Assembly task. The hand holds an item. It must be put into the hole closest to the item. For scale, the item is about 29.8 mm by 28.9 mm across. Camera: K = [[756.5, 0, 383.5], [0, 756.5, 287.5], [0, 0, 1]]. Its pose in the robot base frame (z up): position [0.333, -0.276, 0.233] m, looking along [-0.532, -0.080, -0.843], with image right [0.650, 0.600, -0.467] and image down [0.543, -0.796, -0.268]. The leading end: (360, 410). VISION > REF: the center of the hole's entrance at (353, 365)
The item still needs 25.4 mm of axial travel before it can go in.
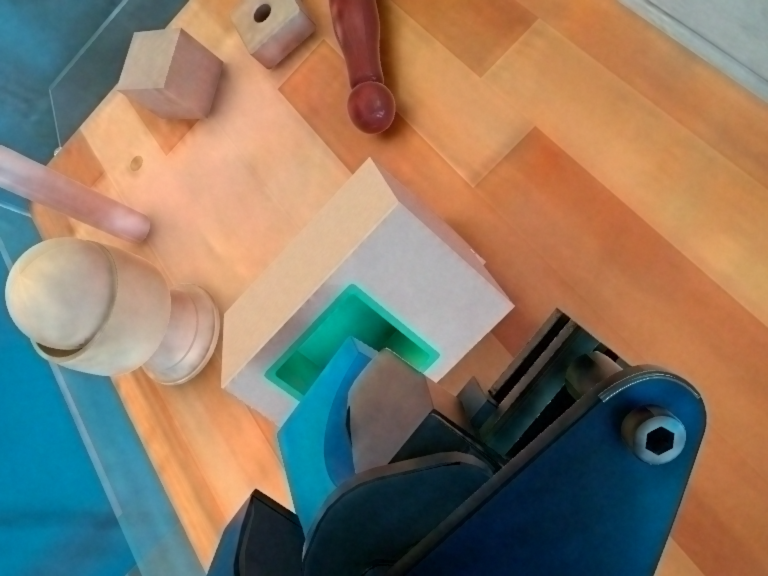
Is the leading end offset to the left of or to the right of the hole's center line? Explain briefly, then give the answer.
Leading end at (360, 410), hole at (353, 365)
Gap along the axis ≈ 25.4 mm
Pushed straight in, it lands at (346, 359)
Its miss has a component of 5.2 px to the left
Scale that way ≈ 3.73 px/mm
Offset = 5.2 / 3.73 = 1.4 mm
Answer: Left

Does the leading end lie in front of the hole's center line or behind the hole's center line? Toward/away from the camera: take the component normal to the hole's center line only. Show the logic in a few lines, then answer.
Leading end at (360, 410), hole at (353, 365)
Gap along the axis ≈ 25.4 mm
Pushed straight in, it lands at (346, 359)
Its miss has a component of 7.6 px toward the viewer
Scale that way ≈ 3.22 px/mm
Offset = 7.6 / 3.22 = 2.4 mm
Answer: In front

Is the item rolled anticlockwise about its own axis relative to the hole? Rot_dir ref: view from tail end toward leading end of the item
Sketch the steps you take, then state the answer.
Across its leading end, its midline runs from (323, 458) to (397, 361)
Matched to the hole, that would run from (318, 455) to (402, 365)
So it's rolled about 6° anticlockwise
Answer: Yes

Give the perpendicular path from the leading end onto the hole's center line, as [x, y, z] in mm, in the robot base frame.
[1.5, -0.3, -2.2]

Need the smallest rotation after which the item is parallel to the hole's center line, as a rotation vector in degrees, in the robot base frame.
[3, -2, -4]

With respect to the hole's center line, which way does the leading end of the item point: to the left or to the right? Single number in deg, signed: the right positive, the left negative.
-5

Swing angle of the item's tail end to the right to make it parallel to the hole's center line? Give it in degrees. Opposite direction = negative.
-5

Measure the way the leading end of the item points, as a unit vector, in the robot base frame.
[-0.84, 0.06, -0.55]

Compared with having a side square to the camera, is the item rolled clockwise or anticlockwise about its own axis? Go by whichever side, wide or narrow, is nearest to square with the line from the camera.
Anticlockwise

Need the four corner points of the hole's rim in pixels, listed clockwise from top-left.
(352, 292), (431, 356), (354, 431), (273, 374)

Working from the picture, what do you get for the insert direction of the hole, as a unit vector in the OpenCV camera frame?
[-0.17, -0.40, 0.90]
